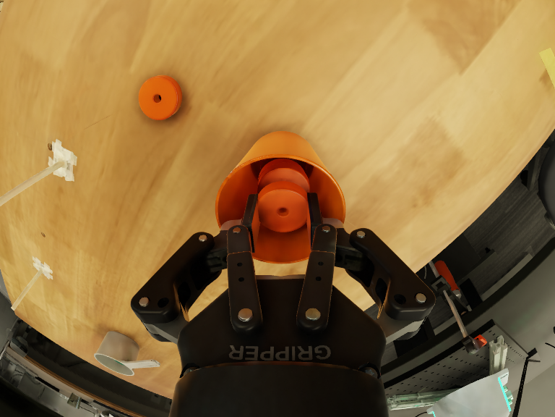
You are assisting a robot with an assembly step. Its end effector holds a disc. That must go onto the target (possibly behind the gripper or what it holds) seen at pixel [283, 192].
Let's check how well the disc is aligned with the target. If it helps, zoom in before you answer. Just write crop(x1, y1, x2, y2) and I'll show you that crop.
crop(220, 140, 340, 260)
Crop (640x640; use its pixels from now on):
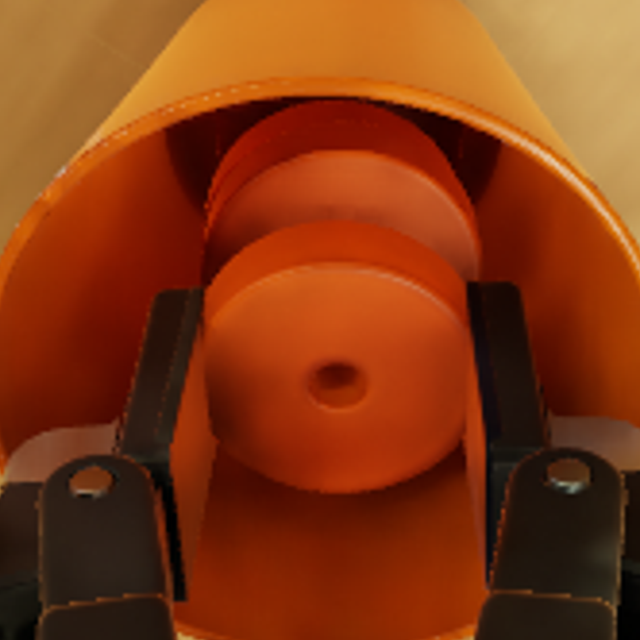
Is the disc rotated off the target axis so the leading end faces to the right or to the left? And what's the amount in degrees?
left, 1 degree
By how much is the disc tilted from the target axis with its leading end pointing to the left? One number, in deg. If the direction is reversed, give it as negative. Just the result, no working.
1
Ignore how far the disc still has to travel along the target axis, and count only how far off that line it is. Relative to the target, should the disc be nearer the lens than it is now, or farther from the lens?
Nearer
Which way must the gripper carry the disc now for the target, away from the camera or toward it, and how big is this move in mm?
Toward the camera, 6.7 mm.
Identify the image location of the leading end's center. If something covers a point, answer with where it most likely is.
[338, 337]
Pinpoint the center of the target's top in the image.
[341, 280]
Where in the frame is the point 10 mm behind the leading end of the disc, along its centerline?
[338, 386]
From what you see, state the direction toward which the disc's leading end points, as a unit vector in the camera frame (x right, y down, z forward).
[0.02, -0.62, 0.78]
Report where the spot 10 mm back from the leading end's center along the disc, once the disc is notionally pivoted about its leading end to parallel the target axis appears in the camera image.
[338, 380]
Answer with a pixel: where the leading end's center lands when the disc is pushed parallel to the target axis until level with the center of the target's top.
[339, 324]
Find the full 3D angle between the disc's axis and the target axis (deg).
6 degrees
